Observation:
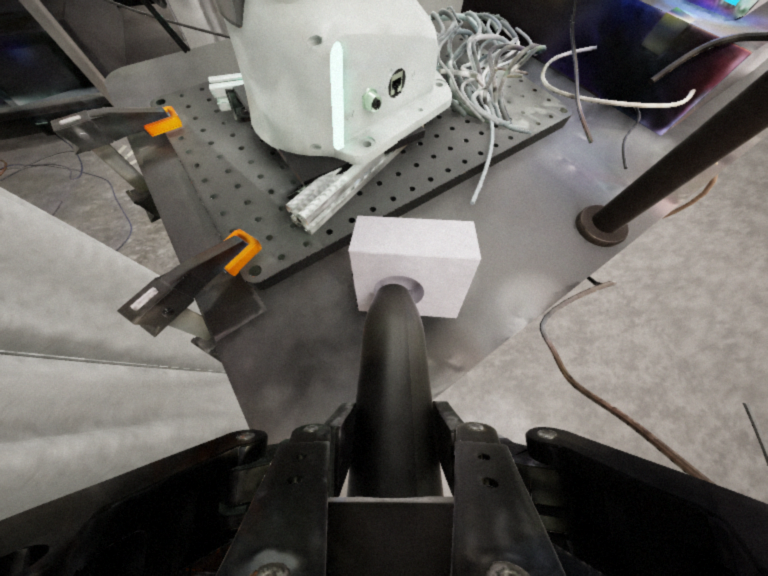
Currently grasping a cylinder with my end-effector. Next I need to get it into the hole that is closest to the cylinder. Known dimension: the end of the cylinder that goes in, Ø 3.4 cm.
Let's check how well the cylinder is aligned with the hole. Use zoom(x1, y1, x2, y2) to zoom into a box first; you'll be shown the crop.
zoom(290, 210, 590, 510)
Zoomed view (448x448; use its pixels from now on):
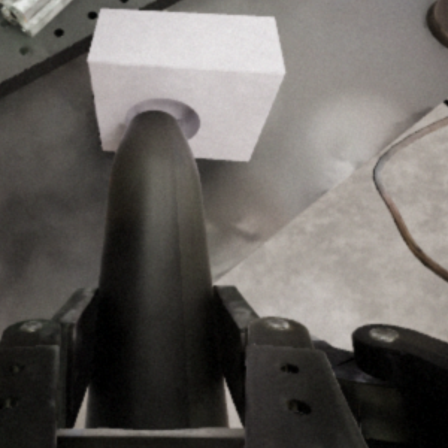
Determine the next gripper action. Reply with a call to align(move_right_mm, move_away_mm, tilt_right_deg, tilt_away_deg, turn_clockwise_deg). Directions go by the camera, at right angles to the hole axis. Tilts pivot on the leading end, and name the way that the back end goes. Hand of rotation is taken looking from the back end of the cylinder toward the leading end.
align(4.0, -0.4, -4, 7, 0)
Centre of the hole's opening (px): (162, 123)
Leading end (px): (153, 127)
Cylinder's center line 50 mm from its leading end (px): (154, 220)
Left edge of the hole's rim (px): (124, 120)
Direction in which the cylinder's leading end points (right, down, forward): [0.02, -0.71, 0.70]
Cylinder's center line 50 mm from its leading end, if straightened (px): (144, 226)
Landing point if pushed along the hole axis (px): (154, 123)
